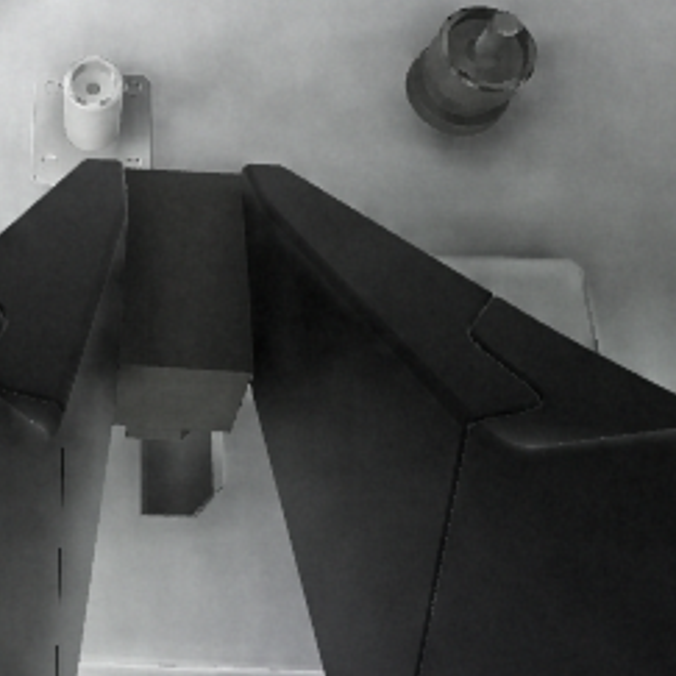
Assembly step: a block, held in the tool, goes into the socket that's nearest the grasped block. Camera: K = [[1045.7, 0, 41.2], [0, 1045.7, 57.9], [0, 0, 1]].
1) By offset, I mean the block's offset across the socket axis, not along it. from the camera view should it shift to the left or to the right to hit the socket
to the right
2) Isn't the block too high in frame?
Yes
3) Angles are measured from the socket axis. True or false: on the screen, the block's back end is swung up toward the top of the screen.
True
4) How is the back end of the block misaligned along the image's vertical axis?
Tilted up
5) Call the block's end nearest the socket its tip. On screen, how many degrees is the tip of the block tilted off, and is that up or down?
11°, down
